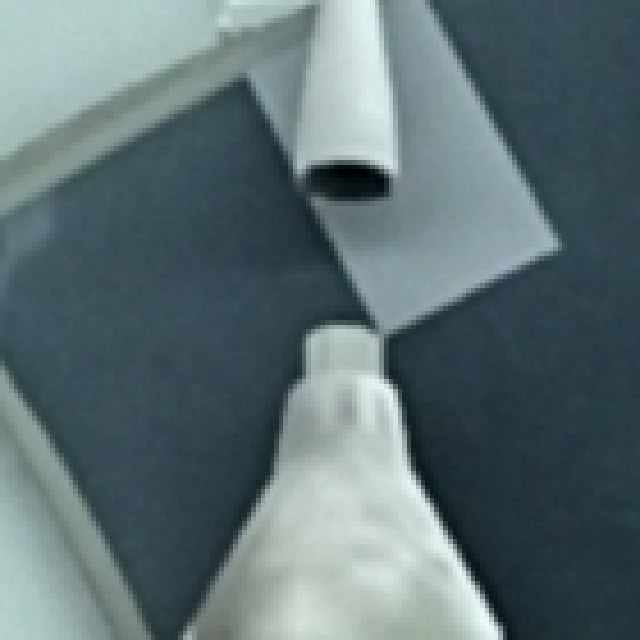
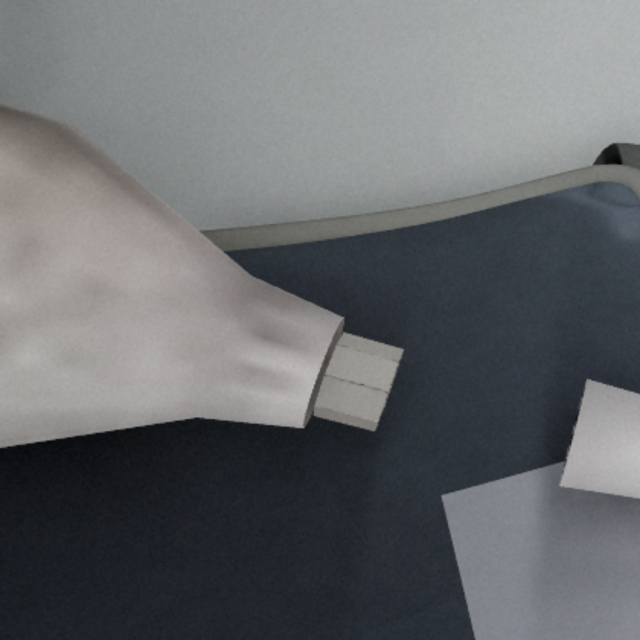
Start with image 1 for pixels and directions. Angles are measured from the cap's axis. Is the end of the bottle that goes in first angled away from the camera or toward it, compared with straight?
away

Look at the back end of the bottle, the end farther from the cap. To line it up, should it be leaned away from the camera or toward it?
Away

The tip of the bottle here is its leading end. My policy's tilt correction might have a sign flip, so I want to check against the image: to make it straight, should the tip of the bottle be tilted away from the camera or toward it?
The tip should be tilted toward the camera.
